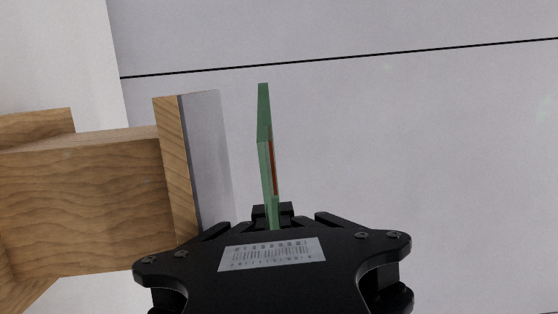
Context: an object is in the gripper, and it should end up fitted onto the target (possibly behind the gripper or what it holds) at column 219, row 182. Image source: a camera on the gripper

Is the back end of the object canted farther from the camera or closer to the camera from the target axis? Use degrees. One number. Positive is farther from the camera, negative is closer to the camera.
-1

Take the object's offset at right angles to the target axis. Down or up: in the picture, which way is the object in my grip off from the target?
down

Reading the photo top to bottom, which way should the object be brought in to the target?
Toward the top

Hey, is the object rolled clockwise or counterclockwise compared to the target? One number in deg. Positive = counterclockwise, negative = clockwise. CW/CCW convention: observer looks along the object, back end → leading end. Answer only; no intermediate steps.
13

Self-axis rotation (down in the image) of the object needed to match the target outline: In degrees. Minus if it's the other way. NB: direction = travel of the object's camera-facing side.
-13

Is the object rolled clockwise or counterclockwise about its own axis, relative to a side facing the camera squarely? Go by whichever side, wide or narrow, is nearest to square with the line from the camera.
counterclockwise

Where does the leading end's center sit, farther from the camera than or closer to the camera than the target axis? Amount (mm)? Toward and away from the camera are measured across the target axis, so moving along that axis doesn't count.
Hard to tell from this view: probably between 5.0 mm closer and 11.0 mm farther. A closer look or another angle would help.
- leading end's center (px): x=266, y=179
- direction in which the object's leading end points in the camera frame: [-1.00, 0.10, -0.01]
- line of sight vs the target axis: 81 degrees
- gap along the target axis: 28.5 mm
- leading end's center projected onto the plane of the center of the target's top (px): x=219, y=185
